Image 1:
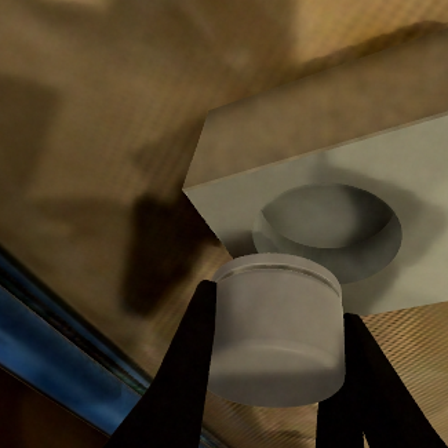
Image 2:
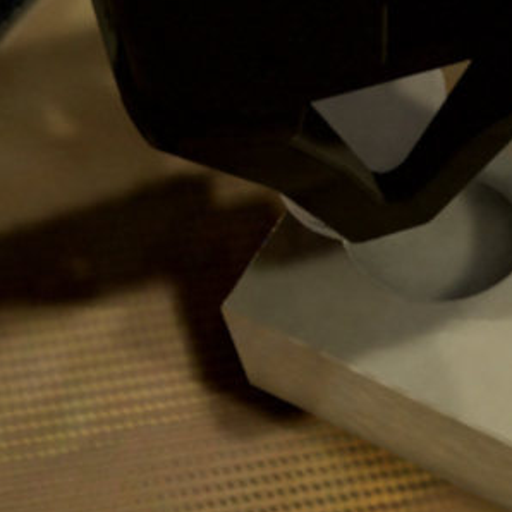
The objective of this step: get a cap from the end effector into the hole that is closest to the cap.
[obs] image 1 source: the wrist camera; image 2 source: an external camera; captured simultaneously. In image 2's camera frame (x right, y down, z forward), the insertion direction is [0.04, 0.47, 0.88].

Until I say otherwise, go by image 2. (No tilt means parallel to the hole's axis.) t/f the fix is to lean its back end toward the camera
false
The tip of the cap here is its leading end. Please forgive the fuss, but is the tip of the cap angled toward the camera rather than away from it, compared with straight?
No
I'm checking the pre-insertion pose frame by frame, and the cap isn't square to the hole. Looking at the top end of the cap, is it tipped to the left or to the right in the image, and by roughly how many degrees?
To the left, about 3°
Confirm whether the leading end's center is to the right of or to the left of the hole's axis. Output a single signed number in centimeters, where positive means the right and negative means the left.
-1.25
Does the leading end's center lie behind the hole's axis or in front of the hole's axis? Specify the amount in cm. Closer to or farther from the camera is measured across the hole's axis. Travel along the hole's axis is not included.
0.51 cm behind
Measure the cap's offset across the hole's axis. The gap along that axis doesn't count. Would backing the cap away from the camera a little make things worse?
Yes
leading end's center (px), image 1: (275, 291)
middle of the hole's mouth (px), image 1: (326, 239)
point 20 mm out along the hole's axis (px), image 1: (325, 309)
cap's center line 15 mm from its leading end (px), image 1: (271, 352)
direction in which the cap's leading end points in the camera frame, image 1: [0.04, -0.73, 0.68]
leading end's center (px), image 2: (362, 162)
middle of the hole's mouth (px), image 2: (437, 214)
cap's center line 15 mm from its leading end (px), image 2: (351, 114)
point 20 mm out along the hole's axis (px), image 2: (435, 148)
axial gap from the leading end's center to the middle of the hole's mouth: 1.06 cm
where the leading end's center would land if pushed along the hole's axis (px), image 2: (366, 195)
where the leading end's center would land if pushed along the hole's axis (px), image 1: (279, 256)
